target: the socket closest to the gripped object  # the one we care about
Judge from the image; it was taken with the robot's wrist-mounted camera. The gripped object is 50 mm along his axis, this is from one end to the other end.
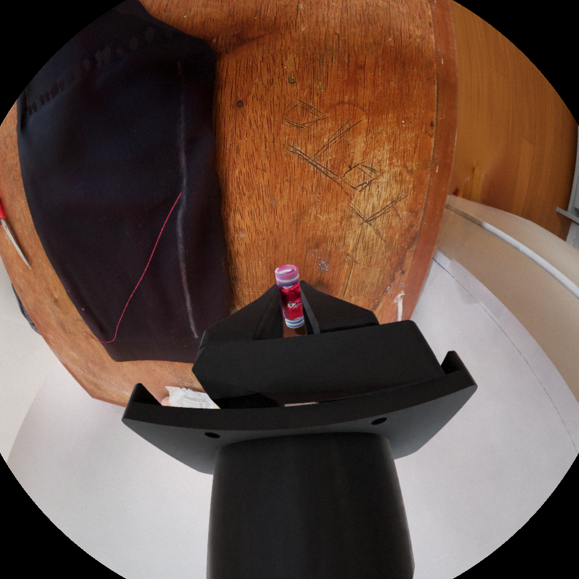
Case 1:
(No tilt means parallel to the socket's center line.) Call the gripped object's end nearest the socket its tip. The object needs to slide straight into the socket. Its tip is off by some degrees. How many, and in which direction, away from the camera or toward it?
11 degrees, away from the camera.
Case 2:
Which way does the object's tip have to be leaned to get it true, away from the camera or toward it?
Toward
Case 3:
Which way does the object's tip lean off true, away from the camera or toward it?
Away
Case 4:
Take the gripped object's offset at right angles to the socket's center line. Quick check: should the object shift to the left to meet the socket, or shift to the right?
It should shift to the right.
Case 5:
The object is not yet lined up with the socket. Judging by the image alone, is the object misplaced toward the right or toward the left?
Toward the left
